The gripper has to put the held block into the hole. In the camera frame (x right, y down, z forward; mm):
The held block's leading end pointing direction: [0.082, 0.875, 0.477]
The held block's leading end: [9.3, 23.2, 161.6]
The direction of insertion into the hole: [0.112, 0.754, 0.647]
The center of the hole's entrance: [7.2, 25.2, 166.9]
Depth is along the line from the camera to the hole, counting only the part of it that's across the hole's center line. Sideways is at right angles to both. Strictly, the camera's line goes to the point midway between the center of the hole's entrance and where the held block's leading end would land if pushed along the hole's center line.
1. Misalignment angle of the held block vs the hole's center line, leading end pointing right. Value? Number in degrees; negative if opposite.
-2

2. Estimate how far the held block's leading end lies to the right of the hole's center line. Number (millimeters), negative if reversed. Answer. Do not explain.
2.5

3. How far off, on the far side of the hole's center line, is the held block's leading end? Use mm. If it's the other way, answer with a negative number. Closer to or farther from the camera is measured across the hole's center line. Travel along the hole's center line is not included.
-2.9

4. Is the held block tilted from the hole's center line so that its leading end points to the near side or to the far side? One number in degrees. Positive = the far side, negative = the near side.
-12
